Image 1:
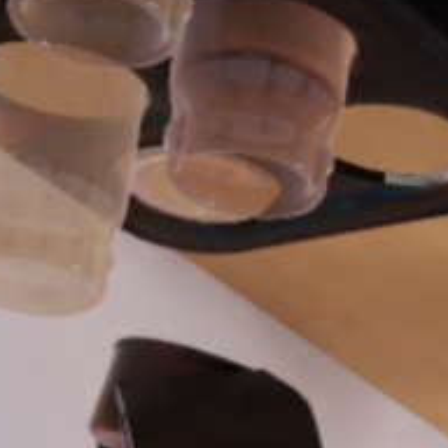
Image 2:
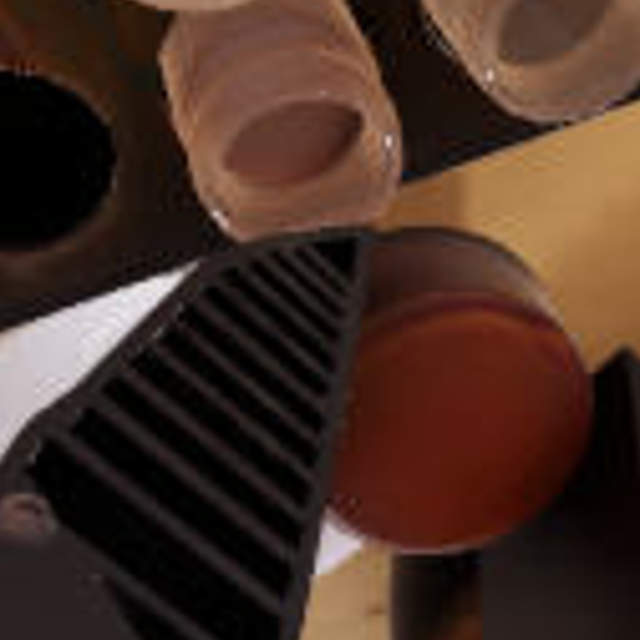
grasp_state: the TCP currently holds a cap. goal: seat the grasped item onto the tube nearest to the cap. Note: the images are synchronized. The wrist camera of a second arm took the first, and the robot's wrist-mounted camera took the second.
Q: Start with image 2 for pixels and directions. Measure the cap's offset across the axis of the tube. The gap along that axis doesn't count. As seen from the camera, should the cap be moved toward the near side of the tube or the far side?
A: near
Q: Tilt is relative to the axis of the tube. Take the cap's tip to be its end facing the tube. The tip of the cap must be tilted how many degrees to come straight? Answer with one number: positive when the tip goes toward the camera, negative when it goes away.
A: +15°
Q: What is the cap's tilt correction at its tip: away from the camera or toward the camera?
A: The tip needs 15° toward the camera.
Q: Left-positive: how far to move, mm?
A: 4.2 mm
